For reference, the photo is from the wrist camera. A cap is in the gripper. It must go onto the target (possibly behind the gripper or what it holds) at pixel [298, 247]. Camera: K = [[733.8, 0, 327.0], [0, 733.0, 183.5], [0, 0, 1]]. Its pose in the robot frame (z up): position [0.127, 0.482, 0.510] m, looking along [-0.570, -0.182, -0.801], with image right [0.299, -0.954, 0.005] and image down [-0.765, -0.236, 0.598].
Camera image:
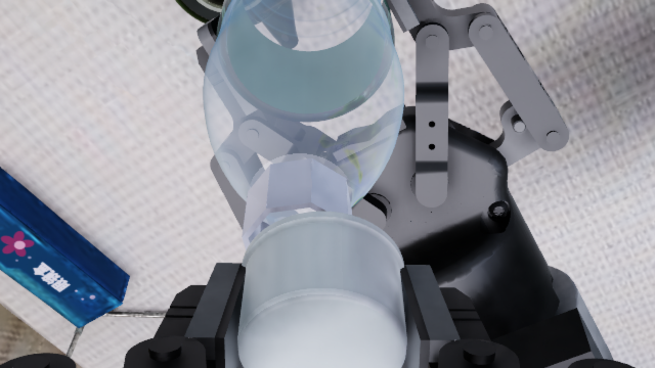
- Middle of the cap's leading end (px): (323, 272)
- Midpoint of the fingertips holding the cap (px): (322, 318)
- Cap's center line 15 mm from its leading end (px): (322, 327)
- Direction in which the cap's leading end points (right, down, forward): [0.00, -0.61, 0.79]
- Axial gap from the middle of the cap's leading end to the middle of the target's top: 18 mm
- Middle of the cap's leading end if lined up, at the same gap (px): (296, 303)
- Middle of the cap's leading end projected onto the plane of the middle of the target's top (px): (323, 217)
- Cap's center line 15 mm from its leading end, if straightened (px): (323, 326)
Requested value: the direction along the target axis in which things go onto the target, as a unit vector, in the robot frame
[0.00, 0.00, -1.00]
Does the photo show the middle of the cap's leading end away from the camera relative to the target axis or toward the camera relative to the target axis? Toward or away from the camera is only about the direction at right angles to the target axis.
Toward
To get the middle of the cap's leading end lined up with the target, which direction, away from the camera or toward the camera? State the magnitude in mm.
9 mm away
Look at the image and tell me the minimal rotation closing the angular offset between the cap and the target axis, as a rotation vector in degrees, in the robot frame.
[0, 1, 0]
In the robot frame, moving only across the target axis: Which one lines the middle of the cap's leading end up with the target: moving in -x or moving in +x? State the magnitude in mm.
10 mm -x
